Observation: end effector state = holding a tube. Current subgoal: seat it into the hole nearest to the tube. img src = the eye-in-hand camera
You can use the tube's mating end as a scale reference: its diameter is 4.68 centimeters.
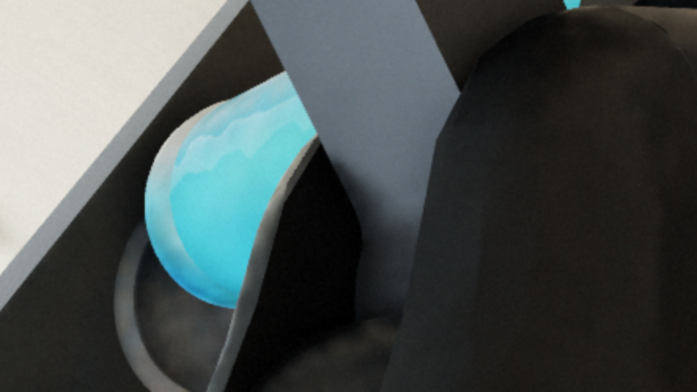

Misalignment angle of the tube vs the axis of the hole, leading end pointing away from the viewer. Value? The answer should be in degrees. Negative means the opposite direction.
-7
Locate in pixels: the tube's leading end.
x=246, y=202
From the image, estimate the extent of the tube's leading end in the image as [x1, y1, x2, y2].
[140, 105, 332, 309]
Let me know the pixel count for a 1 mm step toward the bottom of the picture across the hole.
4.5
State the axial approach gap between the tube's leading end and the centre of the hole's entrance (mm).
4
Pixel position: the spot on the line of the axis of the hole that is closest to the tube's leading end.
x=262, y=275
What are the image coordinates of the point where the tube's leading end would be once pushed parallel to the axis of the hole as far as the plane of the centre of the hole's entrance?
x=236, y=206
